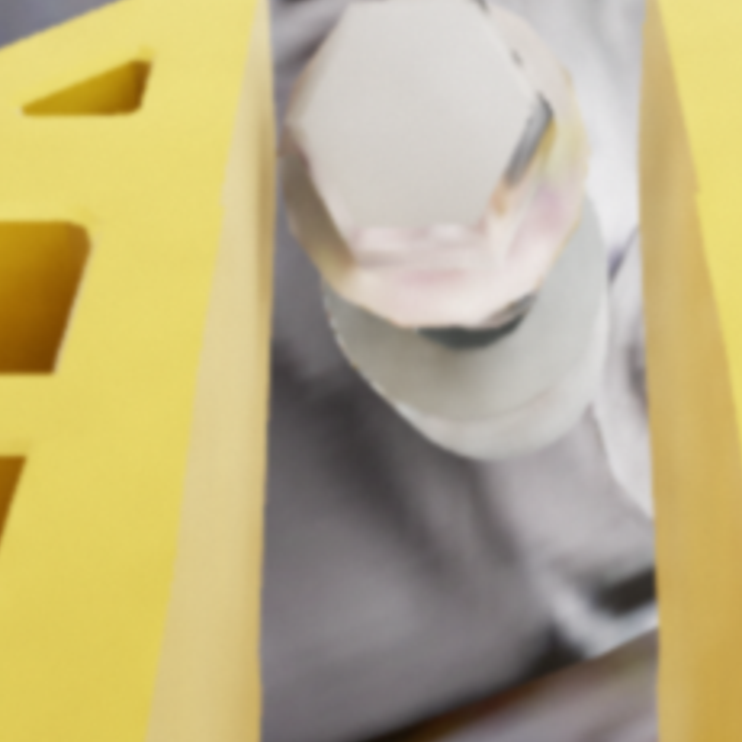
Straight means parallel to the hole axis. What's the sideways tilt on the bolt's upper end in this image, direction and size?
Left, 2°
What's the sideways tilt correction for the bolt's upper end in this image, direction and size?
Right, 2°
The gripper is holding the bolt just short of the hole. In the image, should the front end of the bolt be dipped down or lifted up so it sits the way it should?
up
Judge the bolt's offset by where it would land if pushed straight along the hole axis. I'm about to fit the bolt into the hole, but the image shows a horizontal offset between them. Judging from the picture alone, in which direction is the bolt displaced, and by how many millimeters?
Right, 1.1 mm.
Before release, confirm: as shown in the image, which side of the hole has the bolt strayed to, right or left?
Right
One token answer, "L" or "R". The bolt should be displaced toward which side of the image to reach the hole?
L
